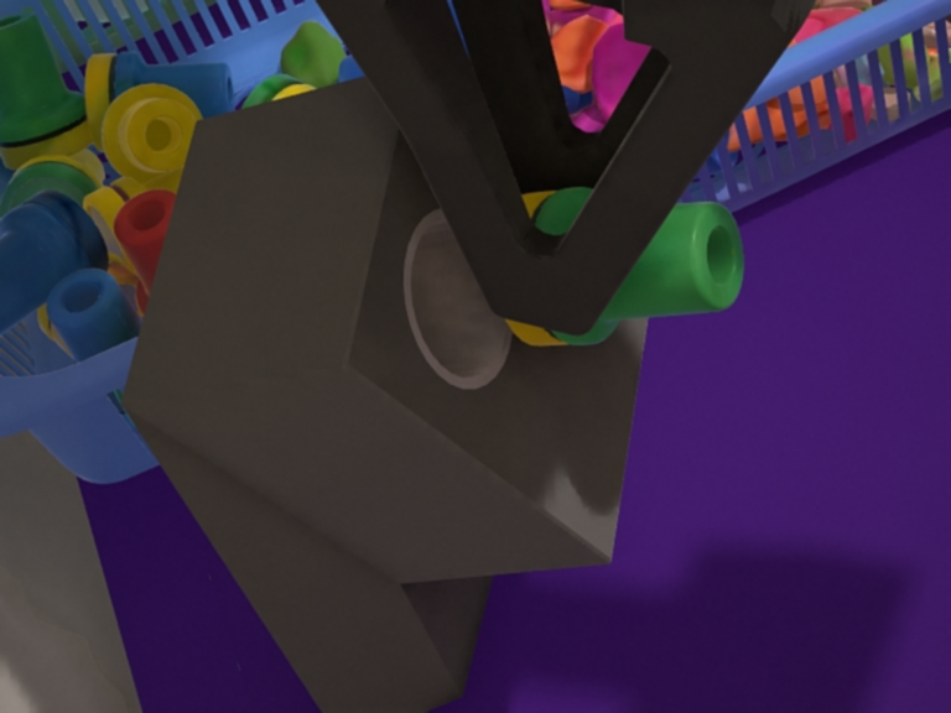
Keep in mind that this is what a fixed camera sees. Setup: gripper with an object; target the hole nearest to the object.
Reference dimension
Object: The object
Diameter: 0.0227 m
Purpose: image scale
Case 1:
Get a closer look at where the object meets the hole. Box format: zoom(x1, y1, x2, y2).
zoom(320, 20, 750, 450)
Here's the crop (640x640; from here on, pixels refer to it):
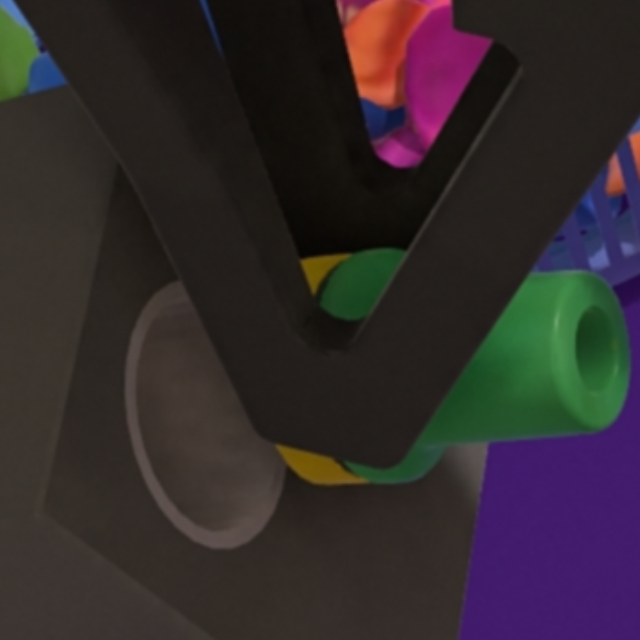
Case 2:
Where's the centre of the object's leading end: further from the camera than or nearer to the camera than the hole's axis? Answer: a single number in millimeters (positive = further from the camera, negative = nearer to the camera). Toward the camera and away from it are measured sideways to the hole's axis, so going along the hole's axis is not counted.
9.7
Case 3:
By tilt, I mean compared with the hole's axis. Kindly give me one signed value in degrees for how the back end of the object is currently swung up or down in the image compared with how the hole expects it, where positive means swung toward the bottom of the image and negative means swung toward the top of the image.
+5.5°
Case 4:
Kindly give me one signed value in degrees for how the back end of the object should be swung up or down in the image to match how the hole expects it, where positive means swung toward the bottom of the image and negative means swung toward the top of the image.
-5.5°
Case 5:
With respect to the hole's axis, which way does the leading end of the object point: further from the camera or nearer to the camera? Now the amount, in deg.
1.0 degrees nearer
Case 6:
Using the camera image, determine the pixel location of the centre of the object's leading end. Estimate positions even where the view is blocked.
(315, 371)
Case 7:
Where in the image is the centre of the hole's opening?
(209, 413)
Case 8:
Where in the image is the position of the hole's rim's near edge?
(138, 427)
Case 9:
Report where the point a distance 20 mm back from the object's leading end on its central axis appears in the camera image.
(491, 358)
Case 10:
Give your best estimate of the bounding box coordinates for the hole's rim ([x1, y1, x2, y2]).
[135, 296, 278, 531]
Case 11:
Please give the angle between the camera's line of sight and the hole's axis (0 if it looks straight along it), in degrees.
54.7
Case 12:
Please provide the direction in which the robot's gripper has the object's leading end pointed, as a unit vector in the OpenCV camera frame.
[-0.83, 0.04, 0.56]
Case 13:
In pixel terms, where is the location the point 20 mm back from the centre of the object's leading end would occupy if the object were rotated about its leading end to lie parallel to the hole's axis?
(487, 338)
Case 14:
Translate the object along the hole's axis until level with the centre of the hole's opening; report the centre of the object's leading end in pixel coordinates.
(260, 382)
